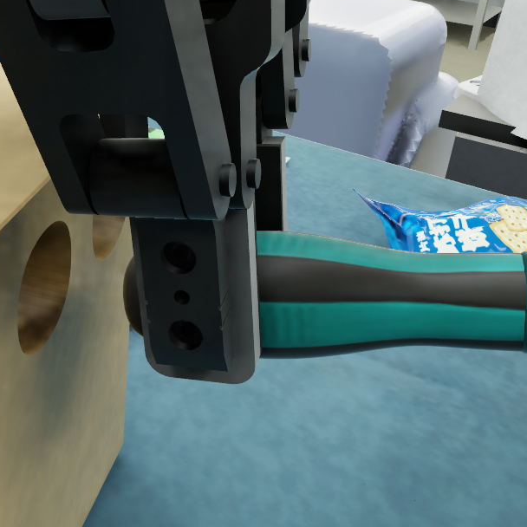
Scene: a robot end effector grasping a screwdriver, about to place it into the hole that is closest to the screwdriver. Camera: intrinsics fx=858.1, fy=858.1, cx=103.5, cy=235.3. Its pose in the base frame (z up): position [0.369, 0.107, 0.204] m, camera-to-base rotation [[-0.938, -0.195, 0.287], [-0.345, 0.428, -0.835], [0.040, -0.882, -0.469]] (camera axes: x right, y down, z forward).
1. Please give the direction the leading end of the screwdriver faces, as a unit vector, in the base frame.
[0.98, 0.02, -0.20]
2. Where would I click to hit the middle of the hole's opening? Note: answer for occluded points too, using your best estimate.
(46, 287)
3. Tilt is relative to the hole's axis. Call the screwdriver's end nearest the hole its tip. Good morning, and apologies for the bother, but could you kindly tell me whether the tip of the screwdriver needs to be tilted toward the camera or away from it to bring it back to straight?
Toward
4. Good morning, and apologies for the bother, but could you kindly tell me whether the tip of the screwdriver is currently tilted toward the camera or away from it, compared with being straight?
Away
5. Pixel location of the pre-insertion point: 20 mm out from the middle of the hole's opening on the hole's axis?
(132, 307)
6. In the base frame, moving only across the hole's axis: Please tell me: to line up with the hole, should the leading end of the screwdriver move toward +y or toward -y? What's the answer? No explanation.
+y
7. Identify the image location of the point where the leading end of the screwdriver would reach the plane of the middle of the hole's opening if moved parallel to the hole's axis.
(56, 273)
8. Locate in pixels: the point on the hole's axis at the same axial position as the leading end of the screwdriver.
(122, 305)
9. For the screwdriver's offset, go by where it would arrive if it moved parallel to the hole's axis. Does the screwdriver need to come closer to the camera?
Yes.
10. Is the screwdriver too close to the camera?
No.
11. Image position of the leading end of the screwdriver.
(131, 290)
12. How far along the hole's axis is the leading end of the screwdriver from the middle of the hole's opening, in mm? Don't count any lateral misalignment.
18 mm
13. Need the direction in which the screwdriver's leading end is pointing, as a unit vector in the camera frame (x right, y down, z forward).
[-0.94, -0.01, 0.35]
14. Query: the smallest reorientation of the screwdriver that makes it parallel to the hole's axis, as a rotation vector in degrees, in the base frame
[0, -11, -1]
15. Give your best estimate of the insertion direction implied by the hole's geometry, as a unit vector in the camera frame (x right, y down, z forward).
[-0.94, -0.20, 0.29]
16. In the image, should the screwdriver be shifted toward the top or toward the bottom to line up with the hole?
Toward the bottom
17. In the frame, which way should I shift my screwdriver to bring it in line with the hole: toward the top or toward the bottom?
bottom
